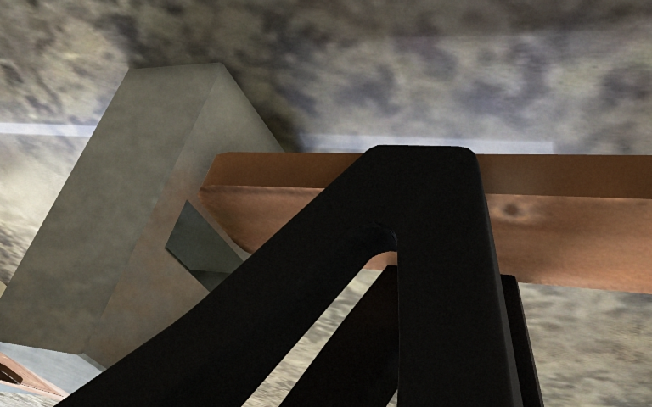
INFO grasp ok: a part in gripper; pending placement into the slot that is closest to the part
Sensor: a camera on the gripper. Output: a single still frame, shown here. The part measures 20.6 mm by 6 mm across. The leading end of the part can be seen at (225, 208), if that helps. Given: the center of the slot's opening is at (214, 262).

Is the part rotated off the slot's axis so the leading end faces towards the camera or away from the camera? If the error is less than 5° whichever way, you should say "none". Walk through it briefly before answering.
If it were straight, the part would be seen about 53° from end-on
It's seen about 54° from end-on
Its back end leans 54 - 53 = 1° away from the camera, so its leading end points towards the camera
Final answer: none
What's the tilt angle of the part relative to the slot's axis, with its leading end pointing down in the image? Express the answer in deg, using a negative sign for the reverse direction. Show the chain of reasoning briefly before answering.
Leading end at (225, 208)
50 mm back along its center line: (548, 224)
If it were straight, that would be at (547, 219)
The difference has a component of 4.4 px down in the image
At about 7.93 px/mm, that's 4.4 / 7.93 = 0.6 mm
Its back end leans asin(0.6 / 50) = 1° that way, so its leading end points up in the image
Final answer: -1
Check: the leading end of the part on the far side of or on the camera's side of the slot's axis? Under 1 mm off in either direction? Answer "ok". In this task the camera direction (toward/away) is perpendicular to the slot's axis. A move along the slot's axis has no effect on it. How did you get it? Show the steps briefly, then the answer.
Leading end at (225, 208), slot at (214, 262)
Gap along the axis ≈ 3.2 mm
Pushed straight in, it lands at (209, 207)
Its miss has a component of 8.4 px towards the camera
Scale that way ≈ 3.84 px/mm
Offset = 8.4 / 3.84 = 2.2 mm
Final answer: Camera's side
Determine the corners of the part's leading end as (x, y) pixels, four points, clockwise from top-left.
(206, 158), (256, 223), (243, 253), (190, 190)
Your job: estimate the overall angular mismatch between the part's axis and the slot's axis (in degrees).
1
